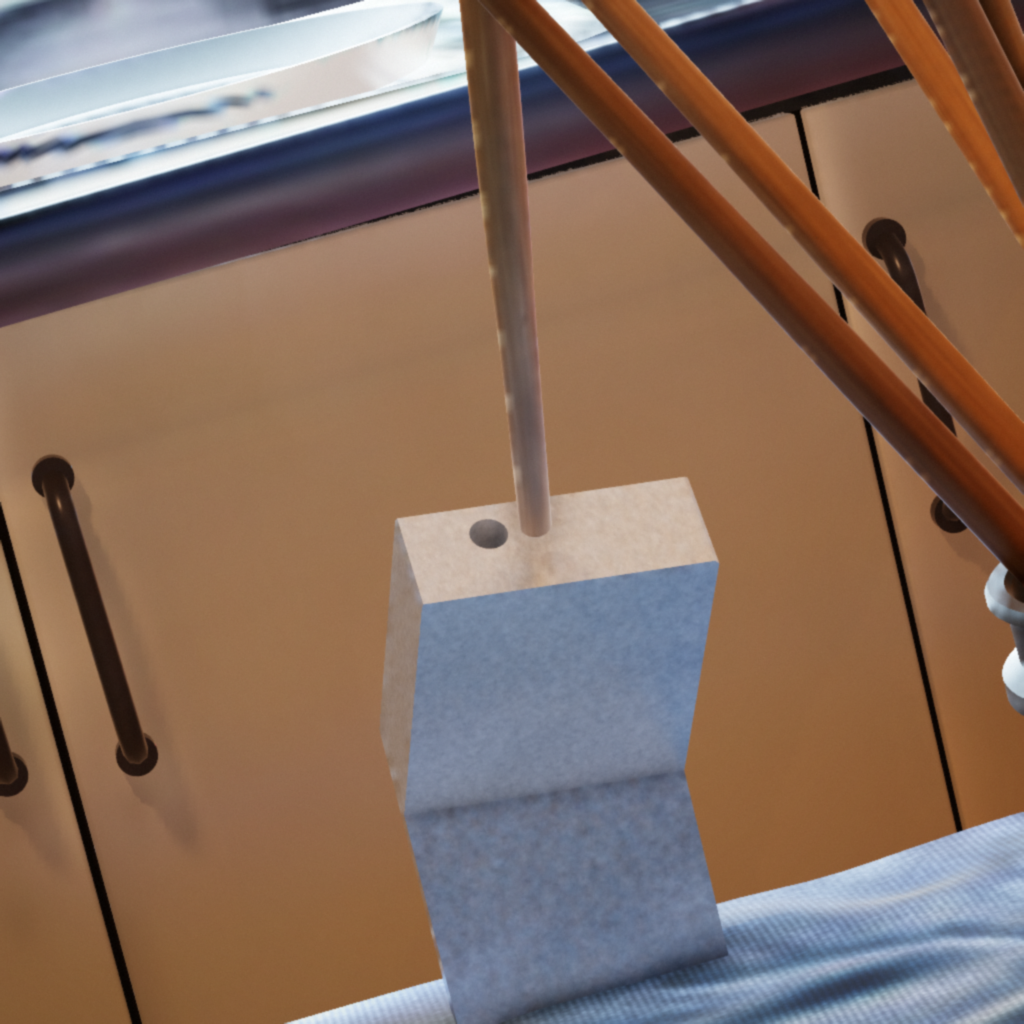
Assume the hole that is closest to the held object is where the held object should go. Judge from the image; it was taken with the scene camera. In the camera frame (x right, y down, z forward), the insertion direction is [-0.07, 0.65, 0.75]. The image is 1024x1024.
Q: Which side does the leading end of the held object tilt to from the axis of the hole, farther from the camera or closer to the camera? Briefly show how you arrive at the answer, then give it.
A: If it were straight, the held object would be seen about 41° from end-on
It's seen about 35° from end-on
Its rear end leans 41 - 35 = 6° closer to the camera, so its leading end points farther from the camera
=> farther

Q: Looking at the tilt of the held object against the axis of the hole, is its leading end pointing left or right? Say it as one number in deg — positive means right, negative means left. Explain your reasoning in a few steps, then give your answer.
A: Leading end at (535, 528)
50 mm back along its center line: (519, 357)
If it were straight, that would be at (558, 332)
The difference has a component of 35.9 px left
At about 6.02 px/mm, that's 35.9 / 6.02 = 6.0 mm
Its rear end leans asin(6.0 / 50) = 7° that way, so its leading end points right
=> 7

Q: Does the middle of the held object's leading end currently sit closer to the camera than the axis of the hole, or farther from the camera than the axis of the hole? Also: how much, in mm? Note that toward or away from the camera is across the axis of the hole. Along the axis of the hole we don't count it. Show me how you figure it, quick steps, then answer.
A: Leading end at (535, 528), hole at (488, 533)
Gap along the axis ≈ 4.4 mm
Pushed straight in, it lands at (533, 544)
Its miss has a component of 5.3 px closer to the camera
Scale that way ≈ 4.3 px/mm
Offset = 5.3 / 4.3 = 1.2 mm
=> 1.2 mm closer

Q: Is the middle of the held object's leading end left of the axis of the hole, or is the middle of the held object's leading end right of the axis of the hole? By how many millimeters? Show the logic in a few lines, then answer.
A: Leading end at (535, 528), hole at (488, 533)
Gap along the axis ≈ 4.4 mm
Pushed straight in, it lands at (533, 544)
Its miss has a component of 46.1 px right
Scale that way ≈ 5.66 px/mm
Offset = 46.1 / 5.66 = 8.1 mm
=> 8.1 mm right
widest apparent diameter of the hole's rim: 39 px
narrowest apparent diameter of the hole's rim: 30 px
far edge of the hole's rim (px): (490, 519)
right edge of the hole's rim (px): (508, 536)
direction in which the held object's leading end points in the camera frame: [0.06, 0.57, 0.82]
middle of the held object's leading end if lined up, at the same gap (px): (490, 517)
